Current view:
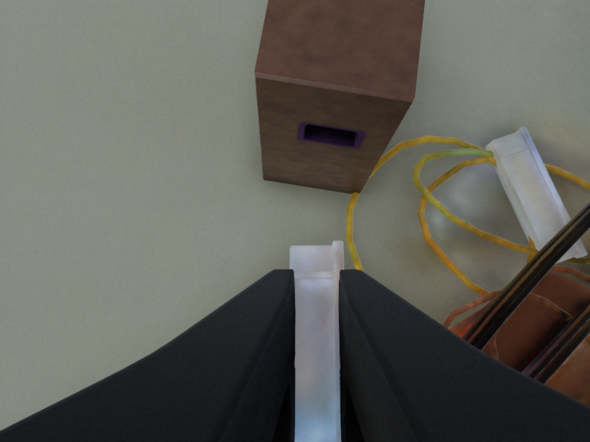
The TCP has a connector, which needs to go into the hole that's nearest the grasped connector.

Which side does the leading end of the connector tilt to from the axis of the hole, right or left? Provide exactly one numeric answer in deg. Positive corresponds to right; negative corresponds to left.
-9
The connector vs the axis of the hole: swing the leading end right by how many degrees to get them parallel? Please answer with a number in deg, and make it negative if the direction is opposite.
9
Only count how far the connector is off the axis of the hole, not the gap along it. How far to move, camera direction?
4 mm away from the camera.
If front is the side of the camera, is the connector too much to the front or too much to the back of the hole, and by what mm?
Too much to the front, 4 mm.
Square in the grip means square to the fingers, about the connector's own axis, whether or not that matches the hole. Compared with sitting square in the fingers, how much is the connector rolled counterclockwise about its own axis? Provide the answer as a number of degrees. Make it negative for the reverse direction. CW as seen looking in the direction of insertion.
1
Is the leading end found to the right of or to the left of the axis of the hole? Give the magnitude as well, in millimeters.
0 mm
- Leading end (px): (316, 243)
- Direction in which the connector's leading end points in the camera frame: [0.00, -0.97, 0.24]
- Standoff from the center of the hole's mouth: 19 mm
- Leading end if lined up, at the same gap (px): (313, 249)
